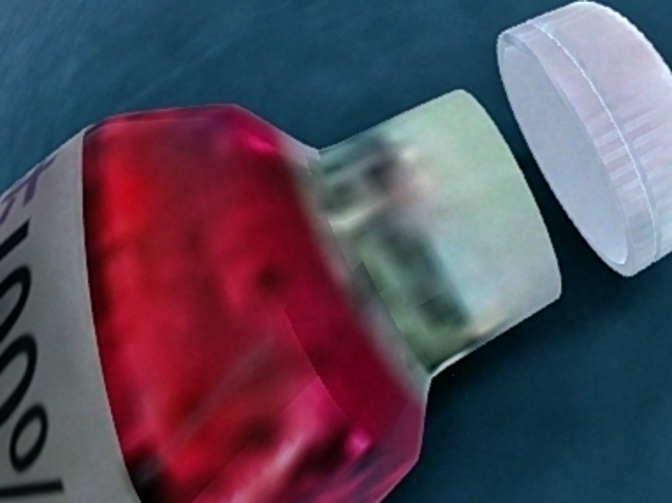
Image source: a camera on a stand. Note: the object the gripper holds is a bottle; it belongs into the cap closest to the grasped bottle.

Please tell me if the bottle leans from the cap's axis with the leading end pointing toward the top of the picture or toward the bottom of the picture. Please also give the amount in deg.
down, 2.4 deg
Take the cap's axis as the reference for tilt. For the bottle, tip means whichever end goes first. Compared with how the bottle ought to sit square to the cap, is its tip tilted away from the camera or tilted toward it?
Away from the camera
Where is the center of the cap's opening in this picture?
(561, 157)
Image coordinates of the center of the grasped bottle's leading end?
(502, 196)
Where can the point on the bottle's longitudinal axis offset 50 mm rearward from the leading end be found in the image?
(205, 365)
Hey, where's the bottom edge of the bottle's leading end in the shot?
(554, 298)
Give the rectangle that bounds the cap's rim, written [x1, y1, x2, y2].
[504, 46, 628, 263]
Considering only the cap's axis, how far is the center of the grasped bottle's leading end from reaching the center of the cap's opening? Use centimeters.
0.98 cm
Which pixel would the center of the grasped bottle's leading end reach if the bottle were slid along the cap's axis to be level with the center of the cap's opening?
(561, 164)
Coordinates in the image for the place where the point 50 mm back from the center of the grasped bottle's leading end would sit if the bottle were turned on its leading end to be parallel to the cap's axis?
(226, 368)
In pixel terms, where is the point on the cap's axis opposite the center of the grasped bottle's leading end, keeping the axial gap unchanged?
(500, 190)
